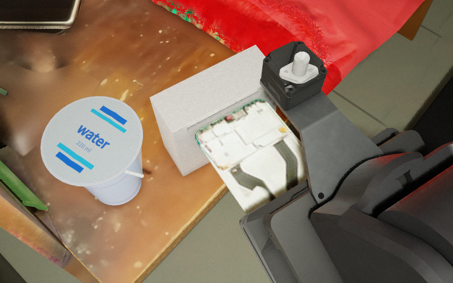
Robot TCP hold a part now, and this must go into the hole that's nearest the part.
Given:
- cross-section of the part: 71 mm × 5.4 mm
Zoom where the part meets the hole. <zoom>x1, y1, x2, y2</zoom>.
<zoom>150, 50, 300, 200</zoom>
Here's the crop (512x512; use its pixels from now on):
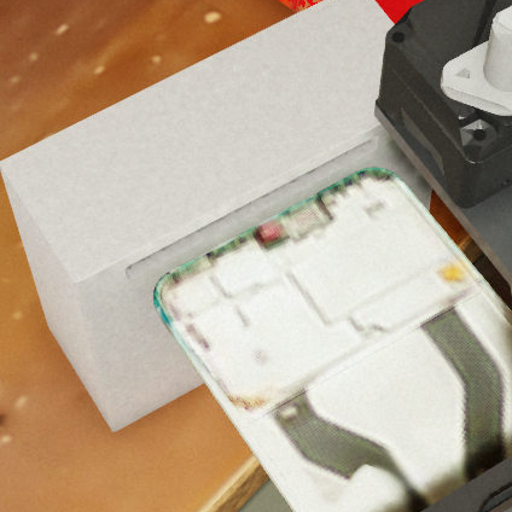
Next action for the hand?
Tilt the part's back end 4° further from the camera, pivoting on its leading end. Move the part 9 mm nearer to the camera. Then guide it straight in.
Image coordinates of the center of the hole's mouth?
(254, 207)
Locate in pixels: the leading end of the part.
(264, 224)
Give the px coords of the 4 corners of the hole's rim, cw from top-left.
(125, 267), (378, 134), (377, 149), (127, 281)
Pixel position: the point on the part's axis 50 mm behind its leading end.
(375, 370)
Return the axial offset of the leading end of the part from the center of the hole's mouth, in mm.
1 mm
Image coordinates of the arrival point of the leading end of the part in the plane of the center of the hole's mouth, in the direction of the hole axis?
(262, 221)
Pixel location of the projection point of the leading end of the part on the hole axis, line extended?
(256, 210)
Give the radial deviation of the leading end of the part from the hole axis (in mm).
9 mm
